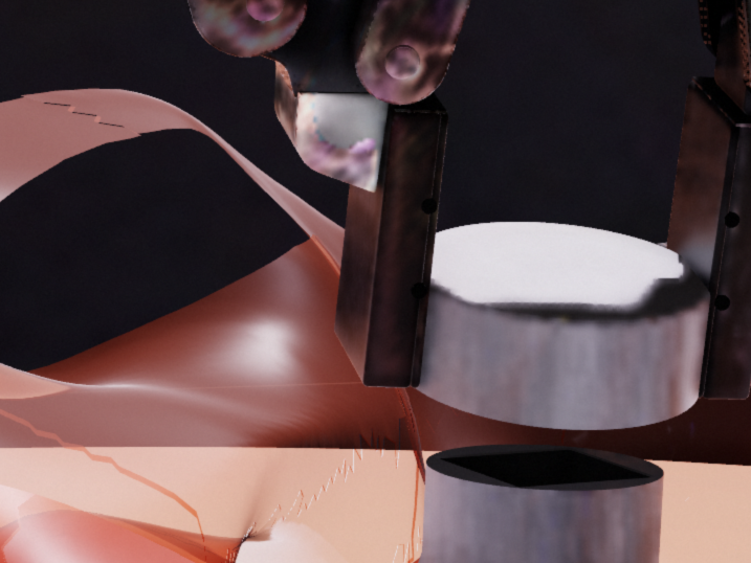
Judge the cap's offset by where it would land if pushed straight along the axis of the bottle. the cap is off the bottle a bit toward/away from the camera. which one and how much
away, 1.6 mm
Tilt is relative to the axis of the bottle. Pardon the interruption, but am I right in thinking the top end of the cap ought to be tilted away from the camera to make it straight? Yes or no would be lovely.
Yes
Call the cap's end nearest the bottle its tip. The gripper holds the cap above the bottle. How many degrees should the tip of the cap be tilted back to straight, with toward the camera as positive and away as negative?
+10°
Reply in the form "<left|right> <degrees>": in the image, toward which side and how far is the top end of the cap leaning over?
right 3
